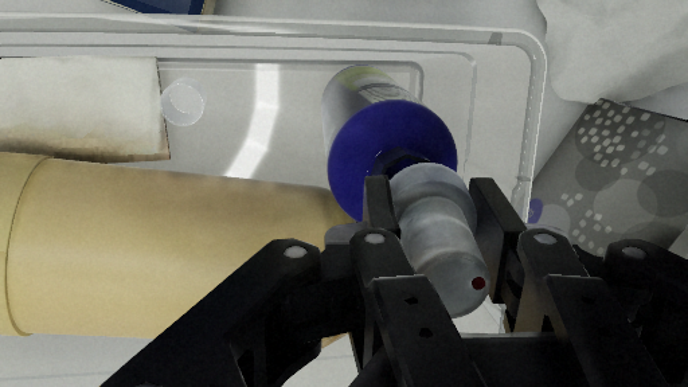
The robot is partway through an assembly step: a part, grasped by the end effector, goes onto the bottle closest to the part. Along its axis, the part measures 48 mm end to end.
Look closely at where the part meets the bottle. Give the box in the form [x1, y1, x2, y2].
[350, 90, 560, 300]
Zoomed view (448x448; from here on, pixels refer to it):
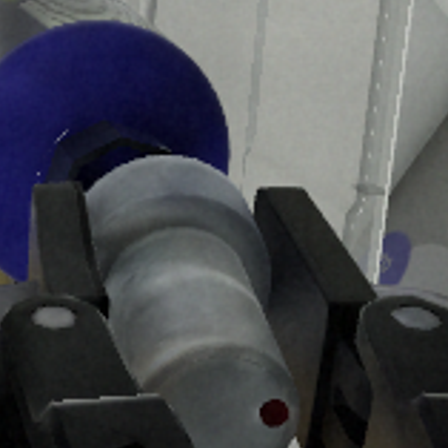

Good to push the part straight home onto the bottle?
No. Swing the part's tail end 6° right and 5° toward the top of the picture, pivoting on its leading end. Then push it straight on.
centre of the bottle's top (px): [123, 204]
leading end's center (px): [159, 243]
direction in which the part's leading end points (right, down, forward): [-0.04, -0.39, 0.92]
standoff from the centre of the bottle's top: 19.4 mm
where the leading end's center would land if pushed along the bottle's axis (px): [125, 204]
